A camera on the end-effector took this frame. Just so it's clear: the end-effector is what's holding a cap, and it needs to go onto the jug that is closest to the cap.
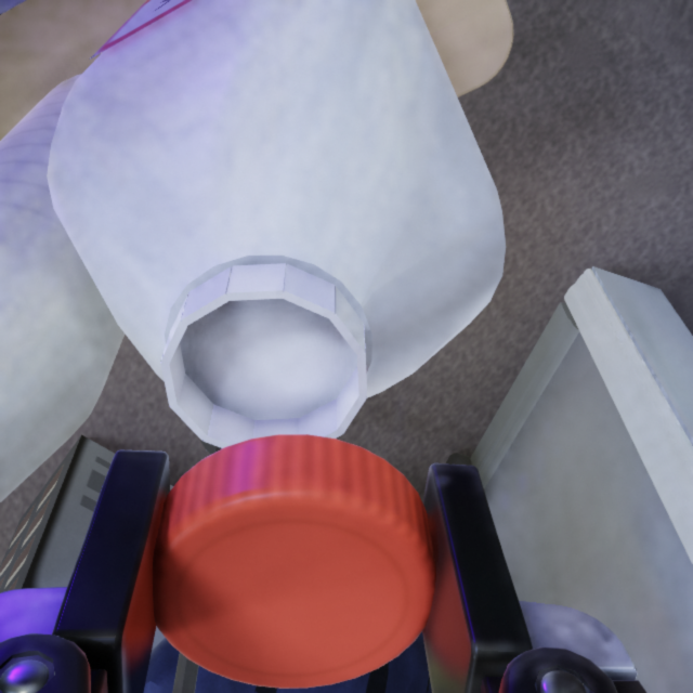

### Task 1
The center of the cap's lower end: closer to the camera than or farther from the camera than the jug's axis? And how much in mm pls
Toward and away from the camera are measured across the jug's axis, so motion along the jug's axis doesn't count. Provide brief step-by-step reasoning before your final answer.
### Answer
Leading end at (294, 533), jug at (264, 379)
Gap along the axis ≈ 23.6 mm
Pushed straight on, it lands at (299, 432)
Its miss has a component of 50.2 px farther from the camera
Scale that way ≈ 4.73 px/mm
Offset = 50.2 / 4.73 = 10.6 mm
Answer: 10.6 mm farther
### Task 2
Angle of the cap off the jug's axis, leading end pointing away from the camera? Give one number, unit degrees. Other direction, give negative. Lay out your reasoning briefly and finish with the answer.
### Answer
Leading end at (294, 533)
10 mm back along its center line: (293, 586)
If it were straight, that would be at (292, 586)
The difference has a component of 0.2 px closer to the camera
At about 4.92 px/mm, that's 0.2 / 4.92 = 0.0 mm
Its tail end leans asin(0.0 / 10) = 0° that way
Answer: 0
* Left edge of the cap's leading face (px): (158, 526)
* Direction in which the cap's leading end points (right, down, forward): [-0.03, -0.55, 0.84]
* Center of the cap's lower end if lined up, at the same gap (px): (254, 477)
